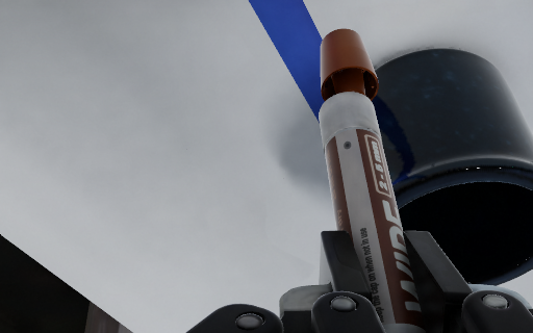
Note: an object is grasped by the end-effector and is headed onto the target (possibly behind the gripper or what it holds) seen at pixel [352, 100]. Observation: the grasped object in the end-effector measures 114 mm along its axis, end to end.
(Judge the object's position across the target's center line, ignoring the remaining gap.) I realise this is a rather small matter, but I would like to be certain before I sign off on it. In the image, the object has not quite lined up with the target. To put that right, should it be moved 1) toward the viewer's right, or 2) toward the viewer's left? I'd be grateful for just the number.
1
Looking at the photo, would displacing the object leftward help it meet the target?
No
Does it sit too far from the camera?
Yes.
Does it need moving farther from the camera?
No.
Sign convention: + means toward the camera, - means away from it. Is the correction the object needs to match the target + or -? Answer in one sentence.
The correction is +.
